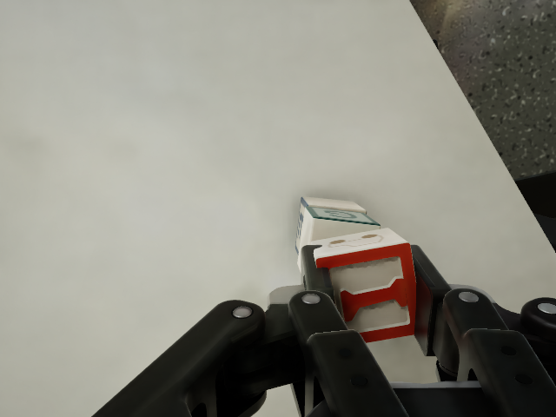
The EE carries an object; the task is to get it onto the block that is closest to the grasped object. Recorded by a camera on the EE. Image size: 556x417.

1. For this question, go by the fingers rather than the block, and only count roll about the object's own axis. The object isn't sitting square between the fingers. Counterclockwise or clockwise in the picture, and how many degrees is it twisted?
Counterclockwise, 10°
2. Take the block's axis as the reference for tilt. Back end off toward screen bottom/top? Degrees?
Toward screen top, 3°
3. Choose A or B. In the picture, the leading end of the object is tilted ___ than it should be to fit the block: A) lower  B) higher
A
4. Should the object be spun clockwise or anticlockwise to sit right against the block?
clockwise
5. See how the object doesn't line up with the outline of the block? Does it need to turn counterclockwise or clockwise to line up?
clockwise
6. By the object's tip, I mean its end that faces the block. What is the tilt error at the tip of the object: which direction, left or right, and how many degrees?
Right, 4°
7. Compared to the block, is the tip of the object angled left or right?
Right.
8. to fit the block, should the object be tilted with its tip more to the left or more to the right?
left
